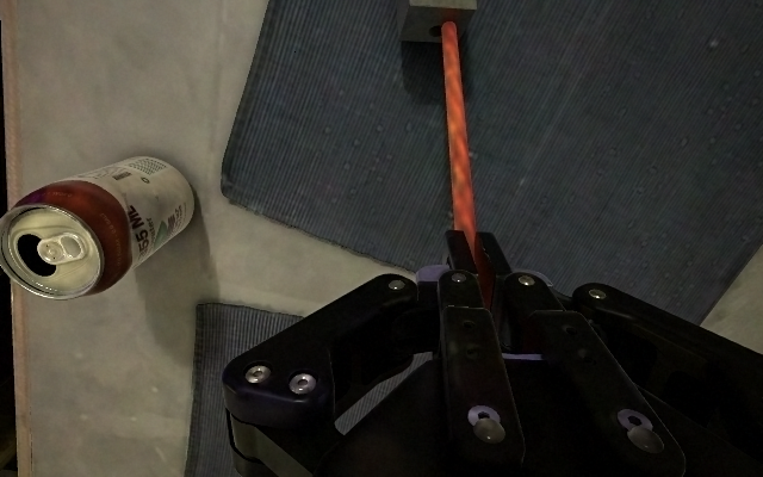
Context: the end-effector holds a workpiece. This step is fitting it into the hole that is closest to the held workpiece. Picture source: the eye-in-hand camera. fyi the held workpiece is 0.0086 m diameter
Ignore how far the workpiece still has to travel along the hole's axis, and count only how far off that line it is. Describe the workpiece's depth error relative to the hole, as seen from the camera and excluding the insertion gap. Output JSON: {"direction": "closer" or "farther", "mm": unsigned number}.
{"direction": "closer", "mm": 7.7}
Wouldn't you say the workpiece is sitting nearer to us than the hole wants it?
Yes
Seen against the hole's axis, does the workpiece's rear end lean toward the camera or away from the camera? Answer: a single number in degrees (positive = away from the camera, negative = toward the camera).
-26
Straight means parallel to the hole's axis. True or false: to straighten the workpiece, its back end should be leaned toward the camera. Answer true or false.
false
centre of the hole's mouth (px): (437, 31)
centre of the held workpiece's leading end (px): (448, 27)
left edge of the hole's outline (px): (428, 32)
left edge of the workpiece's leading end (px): (441, 28)
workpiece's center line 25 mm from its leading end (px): (450, 52)
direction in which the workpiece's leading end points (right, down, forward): [0.04, -0.83, 0.55]
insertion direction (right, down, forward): [-0.04, -0.99, 0.14]
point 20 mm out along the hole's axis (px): (439, 61)
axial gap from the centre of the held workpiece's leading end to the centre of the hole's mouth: 3.9 mm
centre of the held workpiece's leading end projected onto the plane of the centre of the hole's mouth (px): (448, 21)
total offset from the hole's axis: 10.4 mm
